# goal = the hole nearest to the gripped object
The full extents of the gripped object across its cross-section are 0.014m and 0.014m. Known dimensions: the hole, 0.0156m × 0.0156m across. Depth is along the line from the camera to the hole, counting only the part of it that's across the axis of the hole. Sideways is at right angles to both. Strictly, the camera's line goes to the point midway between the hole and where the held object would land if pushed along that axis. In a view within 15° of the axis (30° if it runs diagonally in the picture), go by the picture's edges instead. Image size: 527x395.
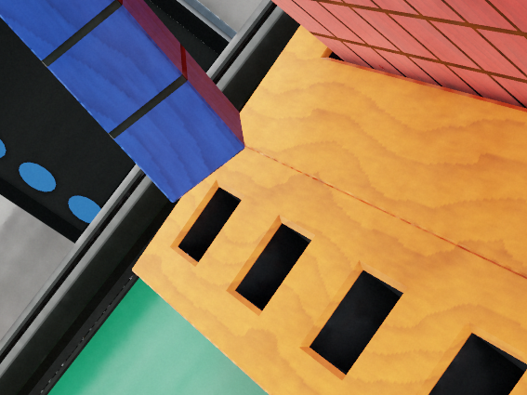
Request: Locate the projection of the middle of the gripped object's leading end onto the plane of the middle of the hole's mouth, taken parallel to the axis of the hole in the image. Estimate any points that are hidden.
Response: [358, 269]
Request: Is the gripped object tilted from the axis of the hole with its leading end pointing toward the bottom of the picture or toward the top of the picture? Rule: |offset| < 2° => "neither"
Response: down
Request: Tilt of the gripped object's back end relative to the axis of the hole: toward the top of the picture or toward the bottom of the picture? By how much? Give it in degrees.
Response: up, 11°
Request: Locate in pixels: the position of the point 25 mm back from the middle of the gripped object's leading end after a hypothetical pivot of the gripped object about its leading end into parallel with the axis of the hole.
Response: [75, 60]
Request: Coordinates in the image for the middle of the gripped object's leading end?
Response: [207, 157]
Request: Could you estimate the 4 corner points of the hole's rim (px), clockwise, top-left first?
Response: [359, 263], [404, 289], [342, 376], [301, 345]
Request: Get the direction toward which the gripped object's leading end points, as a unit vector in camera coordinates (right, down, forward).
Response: [0.61, 0.65, 0.45]
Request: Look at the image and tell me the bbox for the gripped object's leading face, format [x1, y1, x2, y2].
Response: [171, 113, 246, 204]
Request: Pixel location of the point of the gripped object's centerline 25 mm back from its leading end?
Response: [97, 33]
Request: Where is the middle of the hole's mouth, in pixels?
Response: [351, 318]
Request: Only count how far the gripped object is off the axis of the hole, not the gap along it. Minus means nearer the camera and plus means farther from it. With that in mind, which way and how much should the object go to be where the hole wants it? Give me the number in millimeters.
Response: -7.4 mm
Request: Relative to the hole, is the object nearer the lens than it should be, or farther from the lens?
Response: Farther
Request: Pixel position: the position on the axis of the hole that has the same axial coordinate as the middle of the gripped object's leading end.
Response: [194, 207]
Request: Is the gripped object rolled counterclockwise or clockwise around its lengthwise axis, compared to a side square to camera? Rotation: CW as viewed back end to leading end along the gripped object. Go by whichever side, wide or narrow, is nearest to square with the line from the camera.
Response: clockwise
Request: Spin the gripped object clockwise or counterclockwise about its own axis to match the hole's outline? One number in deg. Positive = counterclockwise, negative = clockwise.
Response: 21
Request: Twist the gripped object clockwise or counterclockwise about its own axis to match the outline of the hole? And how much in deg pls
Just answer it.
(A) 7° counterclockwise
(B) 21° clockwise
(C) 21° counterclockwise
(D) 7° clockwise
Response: C
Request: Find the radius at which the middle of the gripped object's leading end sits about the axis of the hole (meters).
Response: 0.0103 m
